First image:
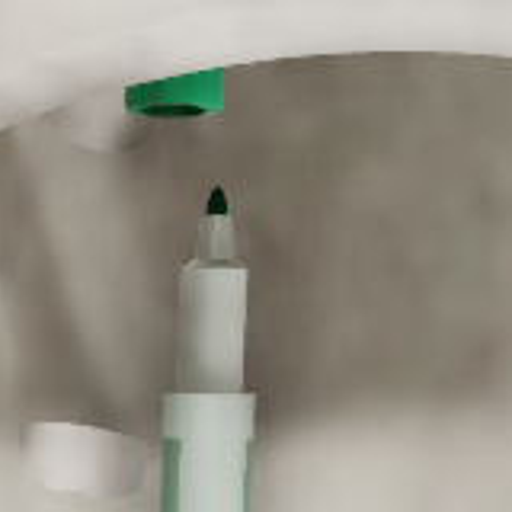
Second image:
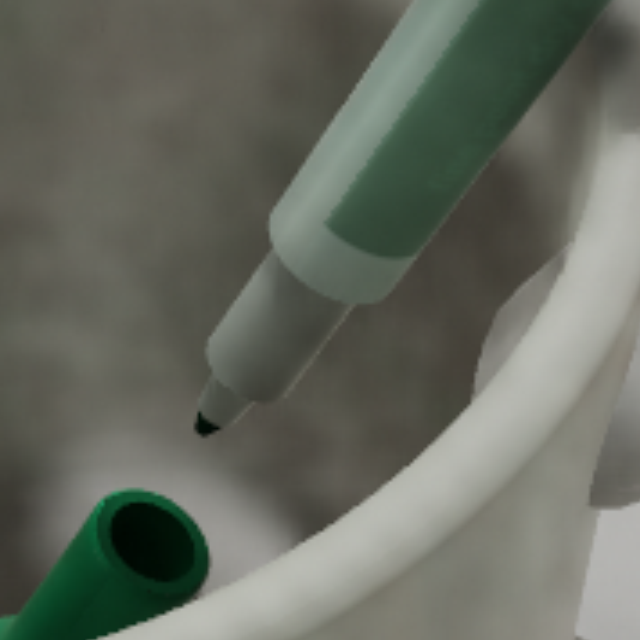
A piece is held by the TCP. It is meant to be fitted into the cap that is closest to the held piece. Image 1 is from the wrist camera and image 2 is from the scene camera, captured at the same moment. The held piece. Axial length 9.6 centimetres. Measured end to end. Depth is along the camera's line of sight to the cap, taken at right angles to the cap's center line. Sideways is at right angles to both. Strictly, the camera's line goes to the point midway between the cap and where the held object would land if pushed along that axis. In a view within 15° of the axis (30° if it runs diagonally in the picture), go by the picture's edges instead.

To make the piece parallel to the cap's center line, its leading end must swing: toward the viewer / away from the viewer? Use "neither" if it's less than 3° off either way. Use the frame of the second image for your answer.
neither
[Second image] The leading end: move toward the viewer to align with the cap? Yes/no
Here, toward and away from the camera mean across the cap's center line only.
Yes
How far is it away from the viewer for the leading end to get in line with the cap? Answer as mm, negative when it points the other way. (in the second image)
-5.0
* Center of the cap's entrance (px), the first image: (172,110)
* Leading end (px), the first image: (217,186)
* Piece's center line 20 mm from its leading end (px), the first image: (209,378)
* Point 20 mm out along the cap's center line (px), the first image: (162,307)
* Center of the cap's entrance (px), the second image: (152,541)
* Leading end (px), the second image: (199,433)
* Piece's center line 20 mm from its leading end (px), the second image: (322,263)
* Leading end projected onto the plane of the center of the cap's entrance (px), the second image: (159,488)
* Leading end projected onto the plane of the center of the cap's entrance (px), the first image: (222,113)
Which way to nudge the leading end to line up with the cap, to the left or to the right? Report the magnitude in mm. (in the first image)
5.1 mm left
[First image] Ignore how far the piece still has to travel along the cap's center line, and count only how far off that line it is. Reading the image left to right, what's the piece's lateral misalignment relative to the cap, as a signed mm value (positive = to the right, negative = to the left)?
+5.1 mm
